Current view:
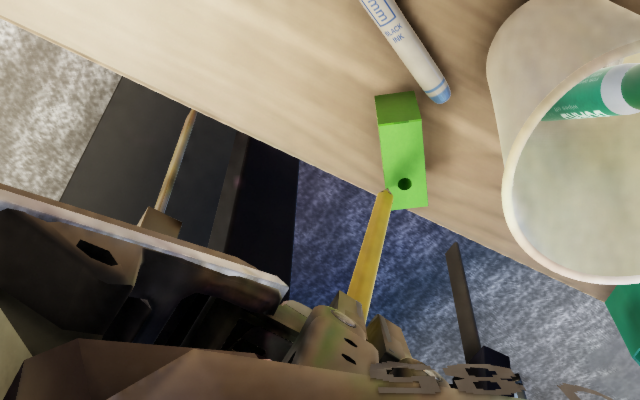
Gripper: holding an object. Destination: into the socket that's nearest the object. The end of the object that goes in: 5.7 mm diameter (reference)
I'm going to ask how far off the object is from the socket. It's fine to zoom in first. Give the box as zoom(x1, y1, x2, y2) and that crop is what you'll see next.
zoom(340, 150, 440, 250)
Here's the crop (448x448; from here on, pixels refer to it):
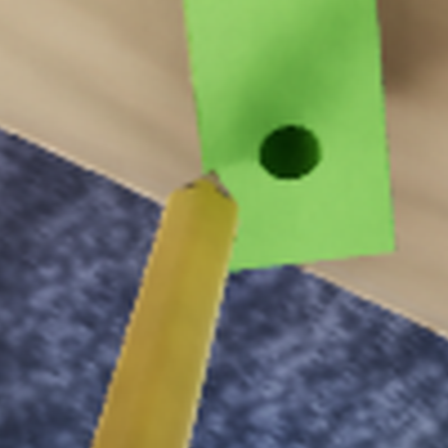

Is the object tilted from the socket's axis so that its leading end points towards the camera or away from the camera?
Away

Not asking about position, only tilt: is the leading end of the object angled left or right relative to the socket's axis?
Right
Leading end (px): x=213, y=172
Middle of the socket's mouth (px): x=290, y=152
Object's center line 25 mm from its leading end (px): x=194, y=245
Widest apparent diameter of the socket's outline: 64 px
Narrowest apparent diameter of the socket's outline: 53 px
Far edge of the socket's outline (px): x=294, y=179
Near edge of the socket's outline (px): x=286, y=125
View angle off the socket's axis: 31°
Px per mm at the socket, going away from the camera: 8.6
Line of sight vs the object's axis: 16°
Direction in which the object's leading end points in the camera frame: [0.16, -0.29, 0.94]
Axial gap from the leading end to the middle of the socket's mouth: 0.9 mm
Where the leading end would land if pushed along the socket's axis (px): x=212, y=167
